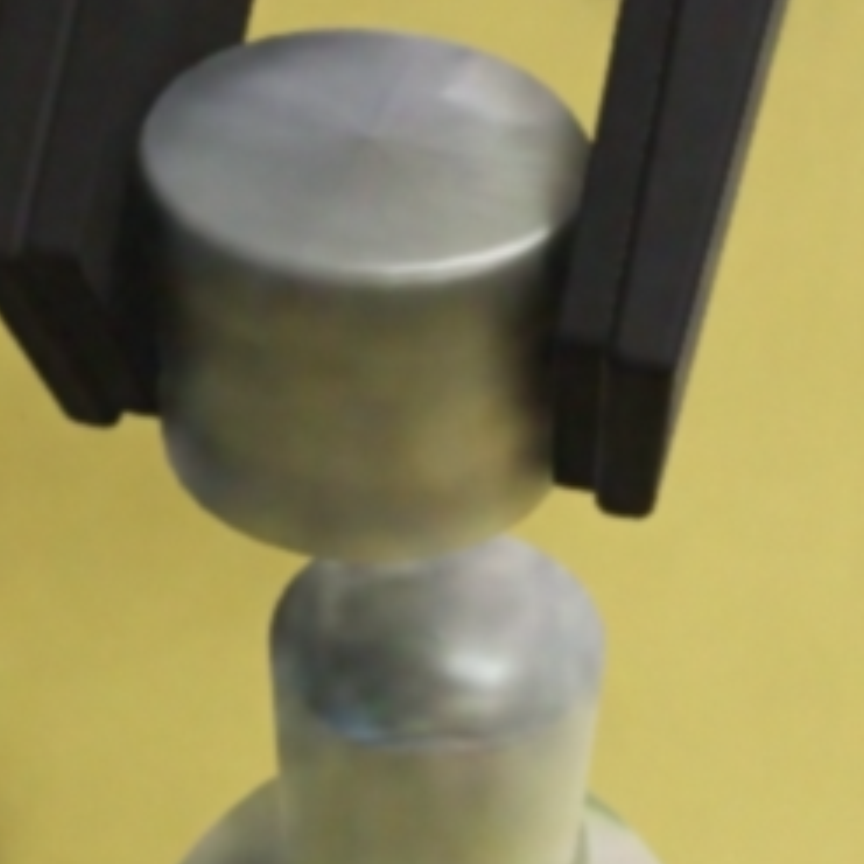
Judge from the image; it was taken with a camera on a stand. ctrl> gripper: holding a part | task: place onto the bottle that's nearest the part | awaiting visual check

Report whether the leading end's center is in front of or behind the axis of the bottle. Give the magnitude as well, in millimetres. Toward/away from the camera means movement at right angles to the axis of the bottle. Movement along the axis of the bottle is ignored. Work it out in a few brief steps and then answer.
Leading end at (366, 439), bottle at (438, 637)
Gap along the axis ≈ 18.0 mm
Pushed straight on, it lands at (367, 621)
Its miss has a component of 13.9 px away from the viewer
Scale that way ≈ 8.94 px/mm
Offset = 13.9 / 8.94 = 1.6 mm
Final answer: Behind, 1.6 mm
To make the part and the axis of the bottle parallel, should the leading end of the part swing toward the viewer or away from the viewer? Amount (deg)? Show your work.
Leading end at (366, 439)
20 mm back along its center line: (368, 173)
If it were straight, that would be at (364, 178)
The difference has a component of 5.6 px away from the viewer
At about 9.17 px/mm, that's 5.6 / 9.17 = 0.6 mm
Its top leans asin(0.6 / 20) = 2° that way, so its leading end points toward the viewer
Final answer: Away, 2 degrees
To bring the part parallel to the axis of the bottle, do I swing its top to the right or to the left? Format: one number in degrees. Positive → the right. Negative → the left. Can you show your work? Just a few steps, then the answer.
Leading end at (366, 439)
20 mm back along its center line: (368, 173)
If it were straight, that would be at (364, 178)
The difference has a component of 3.6 px to the right
At about 16.08 px/mm, that's 3.6 / 16.08 = 0.2 mm
Its top leans asin(0.2 / 20) = 1° that way, so its leading end points to the left
Final answer: -1
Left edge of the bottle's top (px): (267, 633)
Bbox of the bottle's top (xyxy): [269, 523, 606, 765]
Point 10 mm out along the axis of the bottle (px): (442, 542)
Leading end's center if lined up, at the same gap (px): (445, 456)
